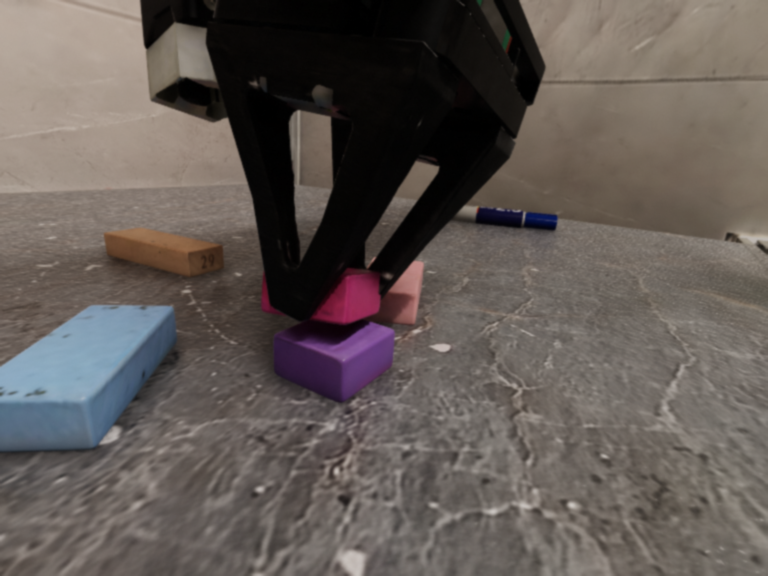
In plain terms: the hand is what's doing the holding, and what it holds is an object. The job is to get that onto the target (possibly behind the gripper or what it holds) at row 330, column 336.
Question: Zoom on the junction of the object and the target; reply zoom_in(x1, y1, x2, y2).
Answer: zoom_in(210, 150, 480, 420)
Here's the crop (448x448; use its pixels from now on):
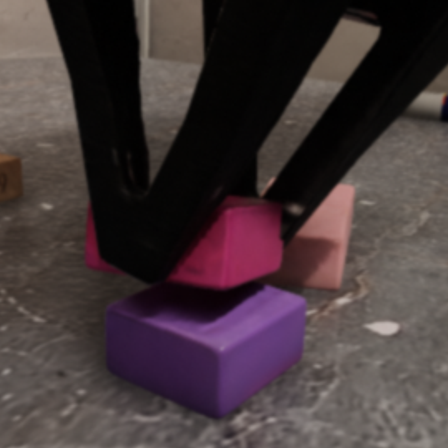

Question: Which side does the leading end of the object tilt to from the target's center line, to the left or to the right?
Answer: Left

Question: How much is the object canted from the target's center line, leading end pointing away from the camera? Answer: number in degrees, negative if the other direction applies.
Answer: -12

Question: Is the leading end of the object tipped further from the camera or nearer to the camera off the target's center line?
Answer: Nearer

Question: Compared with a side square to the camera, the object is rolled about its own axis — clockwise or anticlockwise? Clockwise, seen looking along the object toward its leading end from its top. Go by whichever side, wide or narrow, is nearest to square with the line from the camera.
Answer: Clockwise

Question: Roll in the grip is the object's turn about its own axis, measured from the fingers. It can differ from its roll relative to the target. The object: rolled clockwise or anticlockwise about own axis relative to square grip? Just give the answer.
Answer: Anticlockwise

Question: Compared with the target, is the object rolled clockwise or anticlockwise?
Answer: Anticlockwise

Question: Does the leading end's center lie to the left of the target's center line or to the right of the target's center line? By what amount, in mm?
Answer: Left, 5 mm

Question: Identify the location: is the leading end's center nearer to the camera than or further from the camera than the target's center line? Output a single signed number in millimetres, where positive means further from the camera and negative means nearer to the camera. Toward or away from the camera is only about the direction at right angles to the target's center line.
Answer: +4

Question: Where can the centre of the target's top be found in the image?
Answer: (209, 300)

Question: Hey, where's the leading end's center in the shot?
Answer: (188, 270)

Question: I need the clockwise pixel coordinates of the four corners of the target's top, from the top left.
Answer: (102, 304), (200, 262), (309, 296), (222, 350)

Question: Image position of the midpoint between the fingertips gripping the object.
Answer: (190, 258)

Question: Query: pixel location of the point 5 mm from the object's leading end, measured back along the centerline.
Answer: (189, 246)

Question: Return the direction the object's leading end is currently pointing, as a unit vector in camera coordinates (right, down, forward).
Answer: [-0.09, 0.99, 0.11]

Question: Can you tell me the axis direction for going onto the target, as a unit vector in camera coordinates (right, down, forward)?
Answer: [-0.07, 0.95, 0.31]

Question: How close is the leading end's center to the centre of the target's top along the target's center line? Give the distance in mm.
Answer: 5 mm

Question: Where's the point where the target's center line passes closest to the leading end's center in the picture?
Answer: (210, 278)

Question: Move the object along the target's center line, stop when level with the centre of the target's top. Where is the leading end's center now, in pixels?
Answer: (187, 291)
